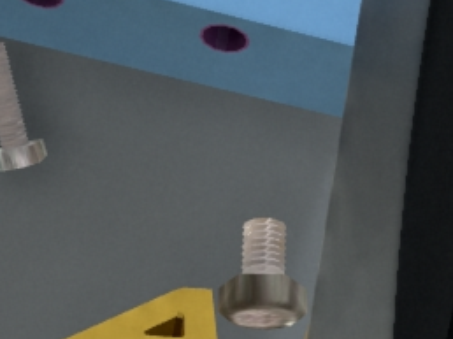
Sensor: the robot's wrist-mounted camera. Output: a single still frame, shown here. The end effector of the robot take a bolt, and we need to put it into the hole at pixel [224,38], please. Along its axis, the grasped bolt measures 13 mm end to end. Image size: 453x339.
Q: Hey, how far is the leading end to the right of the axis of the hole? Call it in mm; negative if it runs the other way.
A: 10.1
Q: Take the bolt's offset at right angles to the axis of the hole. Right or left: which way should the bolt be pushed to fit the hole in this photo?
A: It should be pushed to the left.
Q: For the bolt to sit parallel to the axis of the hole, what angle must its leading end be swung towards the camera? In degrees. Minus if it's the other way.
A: 5
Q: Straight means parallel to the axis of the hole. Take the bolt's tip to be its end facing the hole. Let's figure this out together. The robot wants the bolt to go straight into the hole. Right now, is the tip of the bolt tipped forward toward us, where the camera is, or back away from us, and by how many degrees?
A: Back away from us, 5 degrees.
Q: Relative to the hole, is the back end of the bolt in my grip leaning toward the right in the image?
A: Yes
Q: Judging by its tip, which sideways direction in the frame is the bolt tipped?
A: Left
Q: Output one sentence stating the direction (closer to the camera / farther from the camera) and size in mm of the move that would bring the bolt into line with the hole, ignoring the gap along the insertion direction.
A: Move it 1.3 mm farther from the camera.
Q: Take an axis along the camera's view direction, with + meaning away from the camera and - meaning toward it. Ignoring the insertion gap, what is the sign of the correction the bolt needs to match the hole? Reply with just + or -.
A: +
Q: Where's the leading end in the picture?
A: (264, 227)
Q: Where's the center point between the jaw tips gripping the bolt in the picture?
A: (259, 311)
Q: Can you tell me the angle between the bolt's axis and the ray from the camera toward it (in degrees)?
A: 65°
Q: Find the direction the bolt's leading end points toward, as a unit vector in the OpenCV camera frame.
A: [0.03, -0.89, 0.46]
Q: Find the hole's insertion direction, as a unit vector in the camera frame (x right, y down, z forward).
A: [0.14, -0.91, 0.39]
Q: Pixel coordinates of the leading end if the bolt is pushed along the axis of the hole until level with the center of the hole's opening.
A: (291, 45)
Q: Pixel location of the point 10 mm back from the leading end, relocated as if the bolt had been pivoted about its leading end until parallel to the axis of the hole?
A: (254, 296)
